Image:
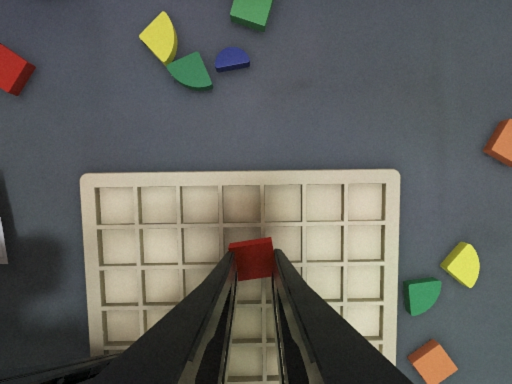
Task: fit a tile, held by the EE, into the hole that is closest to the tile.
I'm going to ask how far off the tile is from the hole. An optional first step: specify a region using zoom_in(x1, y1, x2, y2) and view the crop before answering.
zoom_in(180, 210, 300, 330)
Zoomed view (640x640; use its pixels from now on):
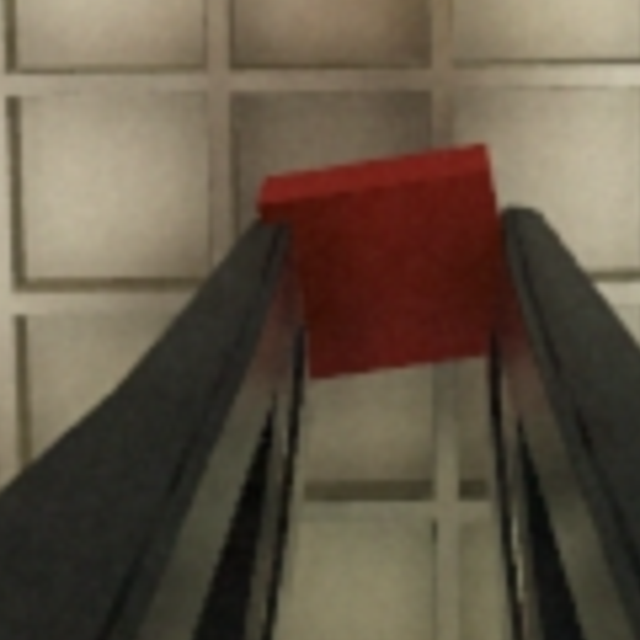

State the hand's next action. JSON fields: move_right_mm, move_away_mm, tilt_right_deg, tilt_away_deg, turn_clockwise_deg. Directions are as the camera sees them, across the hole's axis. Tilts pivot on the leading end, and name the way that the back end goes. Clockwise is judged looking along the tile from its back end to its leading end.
{"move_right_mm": -8.4, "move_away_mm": 0.4, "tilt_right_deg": -2, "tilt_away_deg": -17, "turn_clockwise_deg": 10}

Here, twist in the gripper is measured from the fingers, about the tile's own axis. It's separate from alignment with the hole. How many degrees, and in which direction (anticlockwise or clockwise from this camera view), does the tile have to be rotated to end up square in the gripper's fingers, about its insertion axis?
11°, clockwise

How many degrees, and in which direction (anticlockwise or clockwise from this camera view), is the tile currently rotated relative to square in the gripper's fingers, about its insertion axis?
11°, anticlockwise

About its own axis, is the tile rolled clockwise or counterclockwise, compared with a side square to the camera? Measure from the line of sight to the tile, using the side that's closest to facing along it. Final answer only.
Counterclockwise
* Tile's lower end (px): [394, 249]
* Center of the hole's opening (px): [331, 190]
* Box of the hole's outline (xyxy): [230, 90, 432, 288]
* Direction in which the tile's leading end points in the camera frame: [0.00, -0.33, 0.94]
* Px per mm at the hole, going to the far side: 7.4
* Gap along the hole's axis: 16.3 mm
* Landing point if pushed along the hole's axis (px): [394, 193]
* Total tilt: 17°
